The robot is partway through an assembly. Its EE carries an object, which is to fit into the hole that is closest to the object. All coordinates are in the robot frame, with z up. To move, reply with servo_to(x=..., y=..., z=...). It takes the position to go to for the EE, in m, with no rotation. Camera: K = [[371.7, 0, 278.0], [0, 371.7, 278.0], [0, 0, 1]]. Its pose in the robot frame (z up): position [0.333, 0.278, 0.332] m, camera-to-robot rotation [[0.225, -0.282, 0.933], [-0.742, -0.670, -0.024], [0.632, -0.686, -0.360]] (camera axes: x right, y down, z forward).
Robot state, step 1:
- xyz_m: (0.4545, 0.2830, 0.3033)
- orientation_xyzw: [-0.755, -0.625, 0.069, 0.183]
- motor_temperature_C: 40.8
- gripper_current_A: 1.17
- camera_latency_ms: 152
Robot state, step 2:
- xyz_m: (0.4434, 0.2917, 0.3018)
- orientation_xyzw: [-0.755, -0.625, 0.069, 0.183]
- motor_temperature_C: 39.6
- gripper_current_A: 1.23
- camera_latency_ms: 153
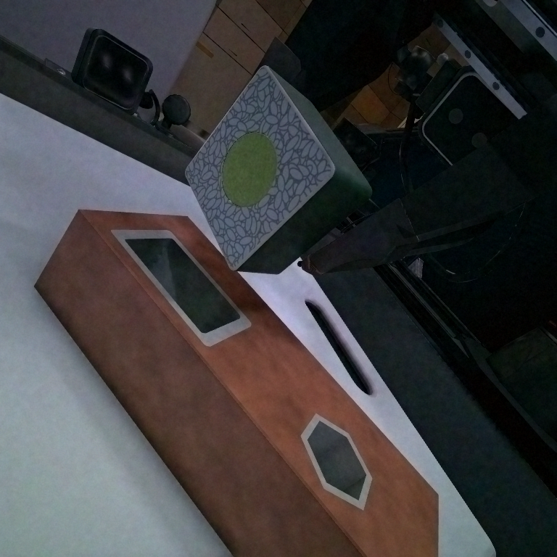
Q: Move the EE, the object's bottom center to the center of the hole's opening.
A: servo_to(x=0.4434, y=0.2918, z=0.2777)
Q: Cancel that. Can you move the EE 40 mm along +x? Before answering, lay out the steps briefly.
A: Now at (0.4434, 0.2917, 0.3018)
Move by (0.0400, 0.0000, 0.0000)
x: 0.4434 + 0.0400 = 0.4834
y: 0.2917 + 0.0000 = 0.2917
z: 0.3018 + 0.0000 = 0.3018
Answer: servo_to(x=0.4834, y=0.2917, z=0.3018)
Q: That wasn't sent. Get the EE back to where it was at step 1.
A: servo_to(x=0.4545, y=0.2830, z=0.3033)
